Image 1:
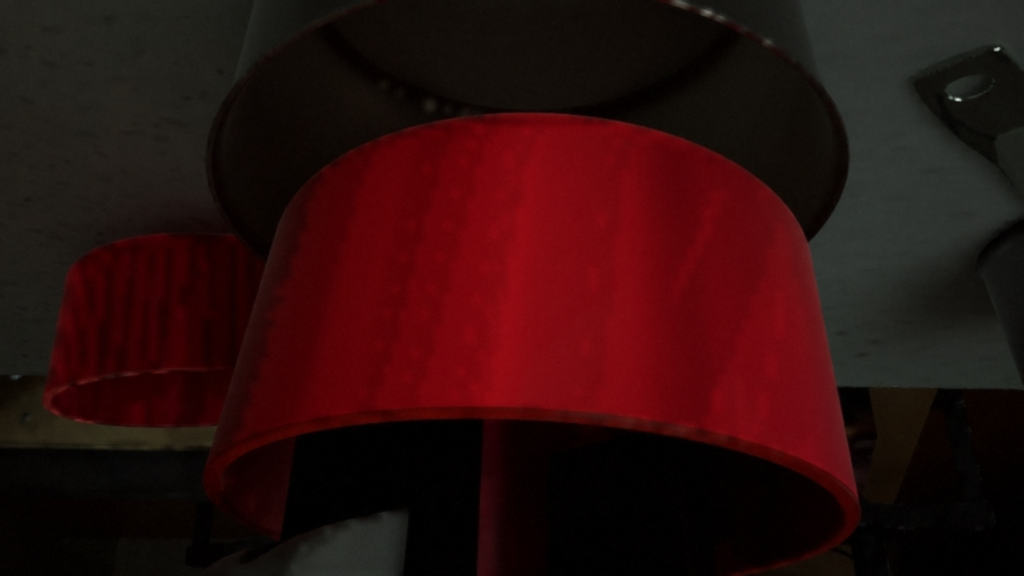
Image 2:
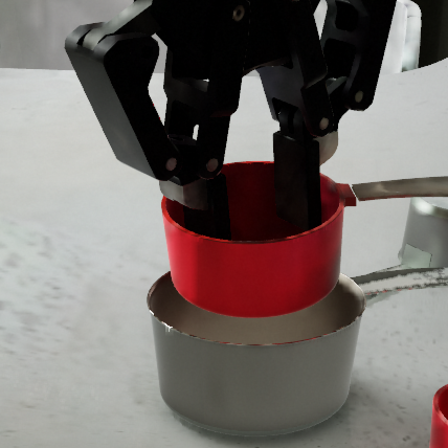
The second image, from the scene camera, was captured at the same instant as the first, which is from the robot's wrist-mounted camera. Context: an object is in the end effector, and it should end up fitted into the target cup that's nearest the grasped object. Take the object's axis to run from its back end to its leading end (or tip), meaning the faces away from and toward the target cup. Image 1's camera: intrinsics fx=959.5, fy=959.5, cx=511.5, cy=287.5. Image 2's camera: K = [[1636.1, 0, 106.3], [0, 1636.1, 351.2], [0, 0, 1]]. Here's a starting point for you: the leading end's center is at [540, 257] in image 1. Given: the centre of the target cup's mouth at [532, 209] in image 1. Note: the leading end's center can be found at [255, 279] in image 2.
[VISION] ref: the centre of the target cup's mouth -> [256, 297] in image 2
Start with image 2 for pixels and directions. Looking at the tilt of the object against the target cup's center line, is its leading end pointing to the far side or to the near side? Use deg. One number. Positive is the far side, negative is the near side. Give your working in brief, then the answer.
If it were straight, the object would be seen about 65° from end-on
It's seen about 61° from end-on
Its back end leans 65 - 61 = 4° to the near side, so its leading end points to the far side
=> 4
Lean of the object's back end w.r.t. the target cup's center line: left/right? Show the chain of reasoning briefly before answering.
Leading end at [255, 279]
30 mm back along its center line: [254, 213]
If it were straight, that would be at [256, 211]
The difference has a component of 2.8 px left
At about 2.53 px/mm, that's 2.8 / 2.53 = 1.1 mm
Its back end leans asin(1.1 / 30) = 2° that way, so its leading end points right
=> Left
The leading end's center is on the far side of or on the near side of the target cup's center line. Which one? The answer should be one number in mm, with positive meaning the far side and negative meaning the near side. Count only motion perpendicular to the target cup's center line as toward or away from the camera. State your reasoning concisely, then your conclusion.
Image 2: leading end at [255, 279], target cup at [256, 297]
Image 1: leading end at [540, 257], target cup at [532, 209]
Let g be the gap along the axis, d the offset away from image 2's camera, and s the offset to the right in image 2
s ≈ -0.3 mm
In image 2 it looks 7.3 mm out along the axis: 0.9 g + 0.44 d = 7.3
In image 1 it looks 1.0 mm across the axis (right is positive): 1.0 d + 0.01 s = 1.0
Solving: g = 7.6 mm, d = 1.0 mm
=> 1.0
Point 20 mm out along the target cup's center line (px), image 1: [534, 343]
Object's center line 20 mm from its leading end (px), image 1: [533, 396]
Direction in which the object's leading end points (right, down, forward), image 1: [0.06, -0.88, 0.47]
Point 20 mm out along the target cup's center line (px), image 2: [256, 253]
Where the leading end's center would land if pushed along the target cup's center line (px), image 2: [255, 296]
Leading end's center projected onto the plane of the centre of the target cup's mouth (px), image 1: [539, 208]
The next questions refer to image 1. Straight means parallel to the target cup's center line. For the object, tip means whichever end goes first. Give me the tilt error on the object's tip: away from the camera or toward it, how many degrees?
Away from the camera, 2°
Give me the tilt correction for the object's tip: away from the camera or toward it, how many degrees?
Toward the camera, 2°
